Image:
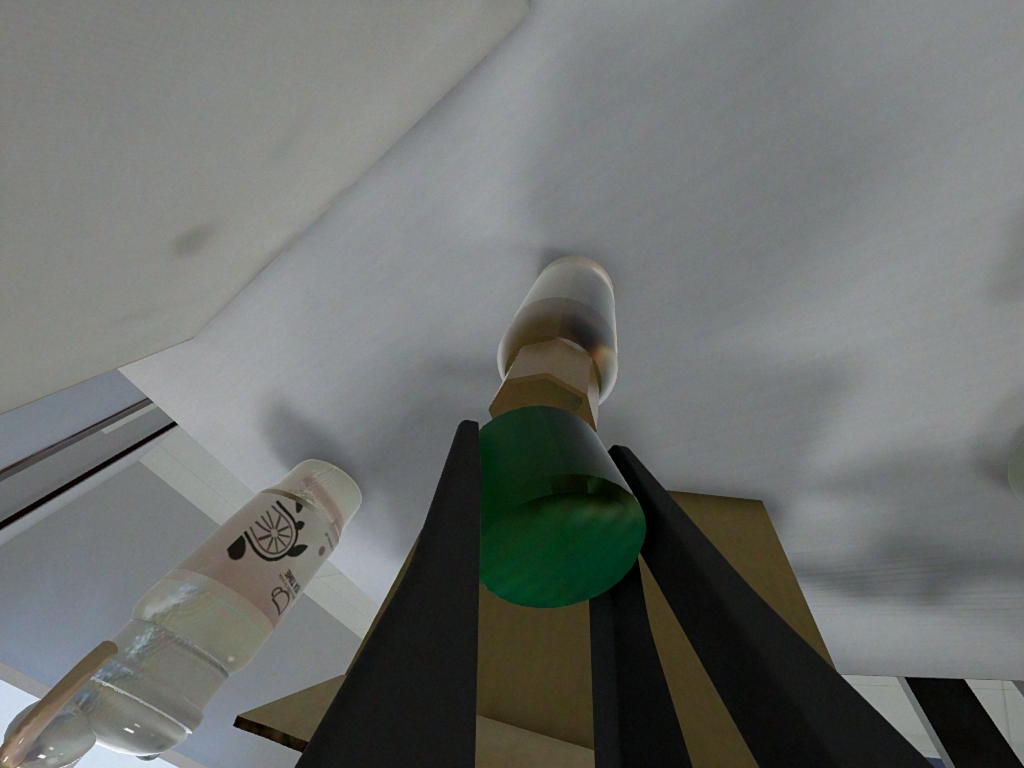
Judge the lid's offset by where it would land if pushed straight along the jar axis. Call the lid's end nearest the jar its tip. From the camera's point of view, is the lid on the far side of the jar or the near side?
The far side

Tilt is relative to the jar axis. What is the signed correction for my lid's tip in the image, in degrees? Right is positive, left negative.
20°

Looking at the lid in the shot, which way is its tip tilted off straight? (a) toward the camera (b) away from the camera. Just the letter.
b

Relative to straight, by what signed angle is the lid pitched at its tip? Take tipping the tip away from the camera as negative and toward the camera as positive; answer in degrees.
-10°

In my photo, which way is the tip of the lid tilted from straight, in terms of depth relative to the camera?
Away from the camera

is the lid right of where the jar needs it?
yes

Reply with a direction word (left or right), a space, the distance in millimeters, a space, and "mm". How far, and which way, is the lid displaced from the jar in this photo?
right 1.4 mm

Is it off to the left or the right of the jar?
right
